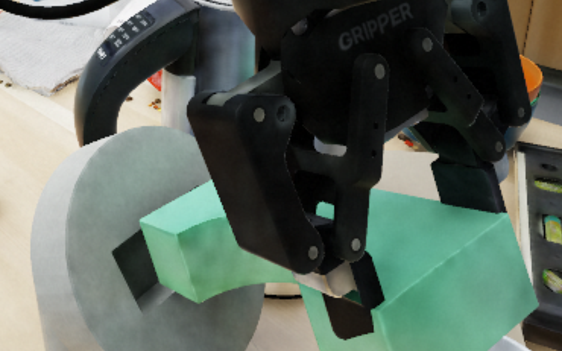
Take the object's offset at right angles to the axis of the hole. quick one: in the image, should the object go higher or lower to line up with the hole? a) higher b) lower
b

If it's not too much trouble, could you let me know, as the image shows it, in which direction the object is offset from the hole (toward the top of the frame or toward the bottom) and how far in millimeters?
Toward the top of the frame, 11.9 mm

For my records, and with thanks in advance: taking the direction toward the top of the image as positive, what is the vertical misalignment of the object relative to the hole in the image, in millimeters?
+11.9 mm

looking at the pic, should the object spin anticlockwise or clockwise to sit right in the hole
anticlockwise

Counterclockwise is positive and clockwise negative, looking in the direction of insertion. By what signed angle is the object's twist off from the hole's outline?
-3.3°

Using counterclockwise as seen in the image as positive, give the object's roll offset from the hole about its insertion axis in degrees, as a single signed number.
-3.3

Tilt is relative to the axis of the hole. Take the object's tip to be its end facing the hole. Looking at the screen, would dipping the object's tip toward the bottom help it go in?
Yes

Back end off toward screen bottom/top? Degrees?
Toward screen bottom, 15.3°

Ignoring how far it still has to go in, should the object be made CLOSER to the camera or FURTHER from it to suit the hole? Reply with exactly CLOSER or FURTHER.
CLOSER

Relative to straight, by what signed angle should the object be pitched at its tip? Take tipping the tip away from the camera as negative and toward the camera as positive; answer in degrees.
+5.6°
